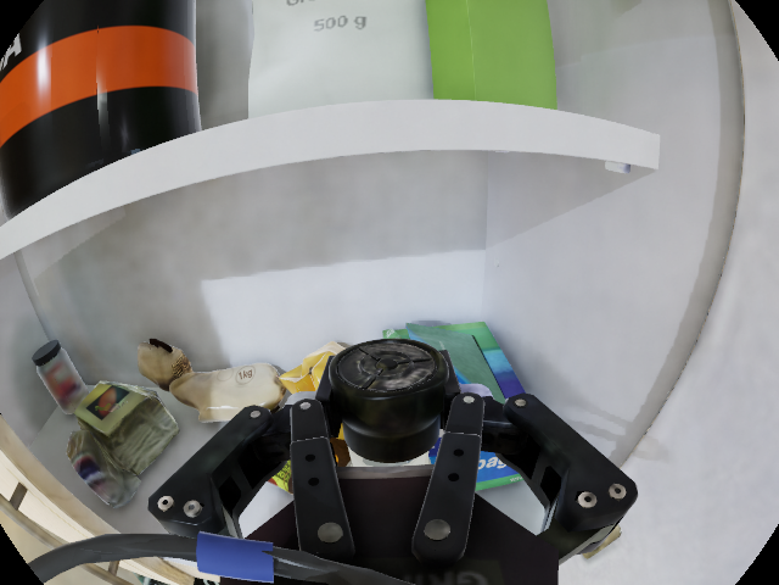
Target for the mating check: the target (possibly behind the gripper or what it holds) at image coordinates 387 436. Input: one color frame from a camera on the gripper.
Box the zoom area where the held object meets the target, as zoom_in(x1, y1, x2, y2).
zoom_in(330, 340, 520, 530)
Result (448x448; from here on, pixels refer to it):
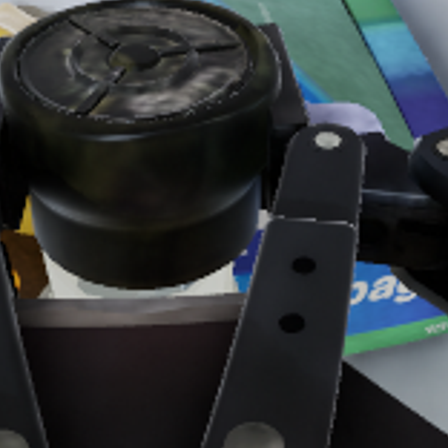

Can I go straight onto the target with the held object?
No. Tilt the held object's back end 10 degrees to the near side, pivoting on its bottom. Shift the held object 2 mm left. Then slide it straight on.

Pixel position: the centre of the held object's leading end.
(145, 212)

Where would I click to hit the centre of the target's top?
(135, 227)

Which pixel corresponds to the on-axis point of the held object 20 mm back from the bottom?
(139, 137)

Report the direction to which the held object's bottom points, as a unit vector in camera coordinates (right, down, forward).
[0.06, 0.96, 0.29]

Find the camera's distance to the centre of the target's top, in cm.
16.0 cm

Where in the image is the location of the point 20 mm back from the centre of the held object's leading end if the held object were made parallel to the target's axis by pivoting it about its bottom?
(139, 149)

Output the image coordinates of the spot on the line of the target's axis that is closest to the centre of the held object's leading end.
(134, 215)

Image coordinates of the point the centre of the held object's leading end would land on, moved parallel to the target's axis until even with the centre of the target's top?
(146, 224)

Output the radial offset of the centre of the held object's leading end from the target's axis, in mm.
2
